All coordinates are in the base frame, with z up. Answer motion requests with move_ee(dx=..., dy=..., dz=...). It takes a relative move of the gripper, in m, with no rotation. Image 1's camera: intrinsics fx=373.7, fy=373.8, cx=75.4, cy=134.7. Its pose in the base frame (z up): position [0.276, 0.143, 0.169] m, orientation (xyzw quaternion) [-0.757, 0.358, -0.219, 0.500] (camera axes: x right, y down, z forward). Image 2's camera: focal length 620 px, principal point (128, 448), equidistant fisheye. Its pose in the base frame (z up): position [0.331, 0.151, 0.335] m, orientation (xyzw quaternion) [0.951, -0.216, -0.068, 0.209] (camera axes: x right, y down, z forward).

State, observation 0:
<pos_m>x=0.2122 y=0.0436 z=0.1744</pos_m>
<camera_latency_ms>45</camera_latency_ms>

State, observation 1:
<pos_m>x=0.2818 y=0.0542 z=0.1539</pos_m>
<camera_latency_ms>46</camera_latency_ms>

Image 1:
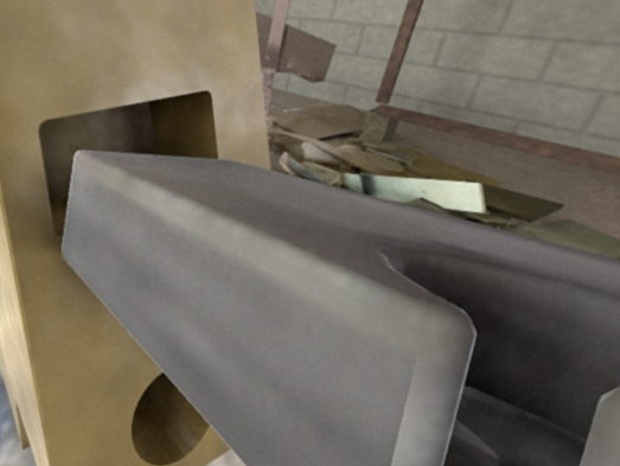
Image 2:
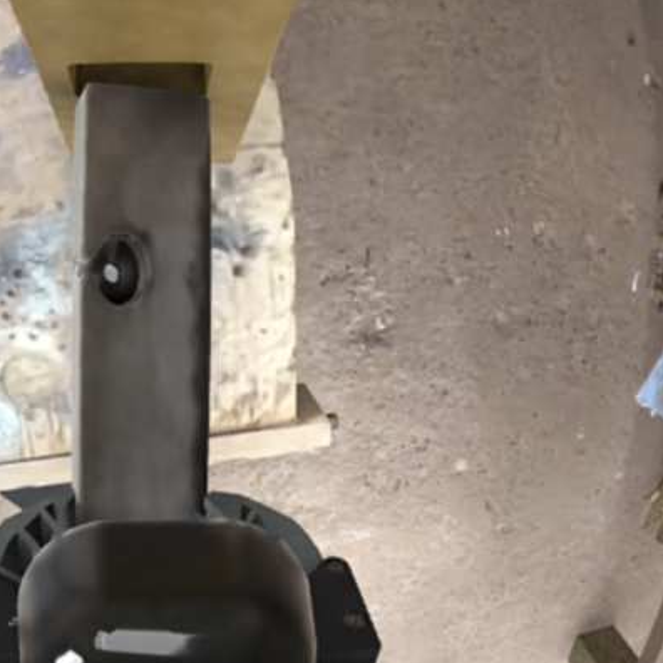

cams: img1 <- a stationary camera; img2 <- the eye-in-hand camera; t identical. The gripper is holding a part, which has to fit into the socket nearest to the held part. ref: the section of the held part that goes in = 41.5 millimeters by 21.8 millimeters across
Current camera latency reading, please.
46 ms

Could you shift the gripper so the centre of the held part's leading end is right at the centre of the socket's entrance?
move_ee(dx=0.0022, dy=0.0037, dz=0.0088)
